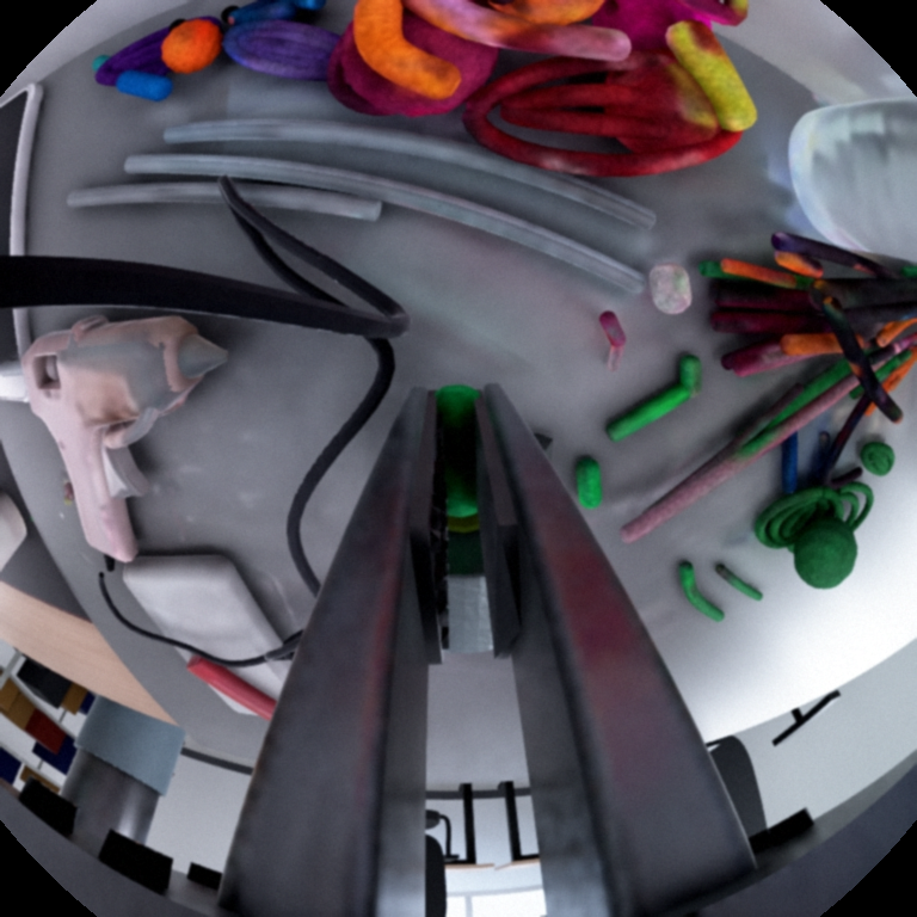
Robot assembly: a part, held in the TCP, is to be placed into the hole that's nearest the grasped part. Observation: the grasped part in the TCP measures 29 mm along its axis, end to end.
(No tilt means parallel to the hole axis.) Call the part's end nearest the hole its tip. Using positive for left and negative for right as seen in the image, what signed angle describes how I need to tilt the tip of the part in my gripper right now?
2°

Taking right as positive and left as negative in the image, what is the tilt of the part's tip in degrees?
2°

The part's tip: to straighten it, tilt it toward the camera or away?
Away, by 4°.

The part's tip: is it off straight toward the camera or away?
Toward, by 4°.

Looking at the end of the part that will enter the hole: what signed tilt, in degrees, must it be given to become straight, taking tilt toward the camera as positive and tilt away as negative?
-4°

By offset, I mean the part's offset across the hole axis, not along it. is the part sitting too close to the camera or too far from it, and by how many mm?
too close to the camera, 10.3 mm

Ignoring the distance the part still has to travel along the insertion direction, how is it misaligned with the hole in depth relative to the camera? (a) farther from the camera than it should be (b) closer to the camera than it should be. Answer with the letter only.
b

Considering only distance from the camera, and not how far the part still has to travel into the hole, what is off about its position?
It is too close to the camera
